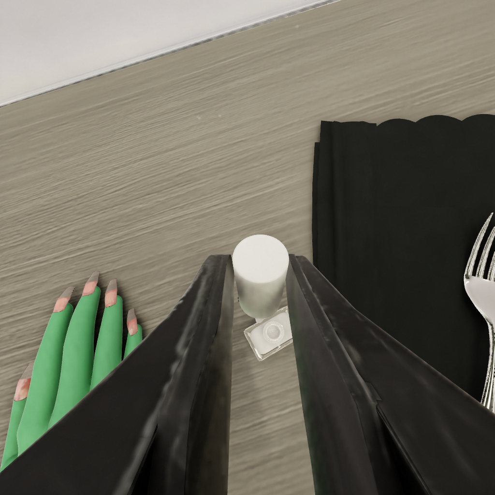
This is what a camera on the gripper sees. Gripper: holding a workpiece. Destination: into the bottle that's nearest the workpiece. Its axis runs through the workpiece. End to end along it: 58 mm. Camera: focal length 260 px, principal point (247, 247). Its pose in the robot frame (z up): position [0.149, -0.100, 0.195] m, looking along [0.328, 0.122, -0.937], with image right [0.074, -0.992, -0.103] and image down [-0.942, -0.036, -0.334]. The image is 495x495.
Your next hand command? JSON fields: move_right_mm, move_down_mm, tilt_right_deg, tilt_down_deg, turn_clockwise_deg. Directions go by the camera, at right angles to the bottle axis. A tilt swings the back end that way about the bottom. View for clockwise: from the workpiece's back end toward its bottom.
{"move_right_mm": 5.9, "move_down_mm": 4.3, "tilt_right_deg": -4, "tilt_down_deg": 13, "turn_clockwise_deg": 0}
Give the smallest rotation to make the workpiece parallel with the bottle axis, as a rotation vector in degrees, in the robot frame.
[-3, -14, 0]
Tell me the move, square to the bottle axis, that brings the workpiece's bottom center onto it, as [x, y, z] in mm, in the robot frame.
[-3.9, -6.2, 0.0]
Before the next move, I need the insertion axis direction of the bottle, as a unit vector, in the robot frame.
[0.00, 0.00, -1.00]
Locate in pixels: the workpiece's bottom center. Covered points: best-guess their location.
(259, 320)
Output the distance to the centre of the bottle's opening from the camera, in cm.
15.1 cm
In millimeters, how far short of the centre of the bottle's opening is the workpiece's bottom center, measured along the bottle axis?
Can't tell exactly from nearly end-on: probably 16 to 32 mm. A side view would settle it.
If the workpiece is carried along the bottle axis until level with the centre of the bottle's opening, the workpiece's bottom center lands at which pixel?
(262, 323)
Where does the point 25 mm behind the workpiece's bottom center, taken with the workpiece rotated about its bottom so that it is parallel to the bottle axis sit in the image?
(255, 315)
